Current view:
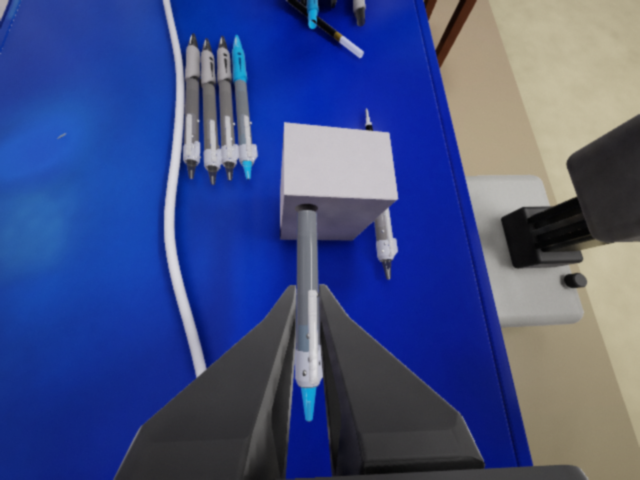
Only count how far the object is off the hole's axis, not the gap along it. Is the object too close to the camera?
No.
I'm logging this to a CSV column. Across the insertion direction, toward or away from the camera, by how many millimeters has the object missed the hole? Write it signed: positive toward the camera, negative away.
-2.5
